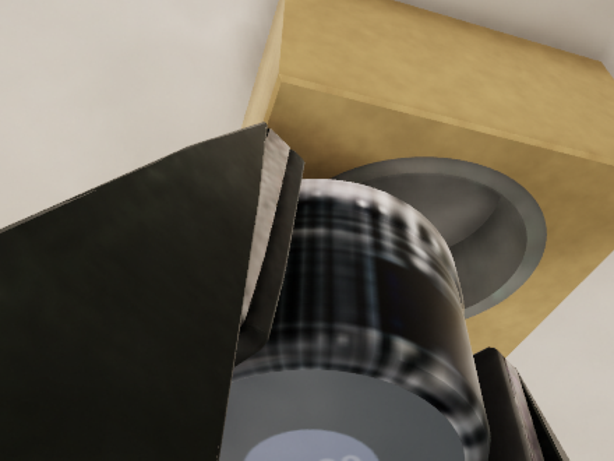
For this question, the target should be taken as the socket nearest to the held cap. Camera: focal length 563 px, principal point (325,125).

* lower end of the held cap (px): (315,292)
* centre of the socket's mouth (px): (407,257)
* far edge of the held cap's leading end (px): (329,384)
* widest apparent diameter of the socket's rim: 238 px
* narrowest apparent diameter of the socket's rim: 147 px
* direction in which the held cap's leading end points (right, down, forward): [0.00, -0.47, 0.88]
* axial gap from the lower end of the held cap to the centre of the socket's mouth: 11.6 mm
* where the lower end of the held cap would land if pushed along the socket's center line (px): (315,215)
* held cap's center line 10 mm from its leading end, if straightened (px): (315,377)

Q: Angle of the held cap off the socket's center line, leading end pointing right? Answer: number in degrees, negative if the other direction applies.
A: -0.1

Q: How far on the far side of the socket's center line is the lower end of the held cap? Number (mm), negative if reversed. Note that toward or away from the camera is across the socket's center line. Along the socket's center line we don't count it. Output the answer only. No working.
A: -10.1

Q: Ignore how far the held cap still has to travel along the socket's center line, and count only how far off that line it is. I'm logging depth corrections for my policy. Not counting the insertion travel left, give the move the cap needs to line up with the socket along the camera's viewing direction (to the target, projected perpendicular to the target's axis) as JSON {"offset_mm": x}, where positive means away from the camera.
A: {"offset_mm": 10.1}

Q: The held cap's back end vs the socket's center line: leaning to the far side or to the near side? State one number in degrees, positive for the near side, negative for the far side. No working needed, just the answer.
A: 10.9

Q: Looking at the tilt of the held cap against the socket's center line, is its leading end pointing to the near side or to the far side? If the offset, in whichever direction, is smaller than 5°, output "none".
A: far side
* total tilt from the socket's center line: 10.9°
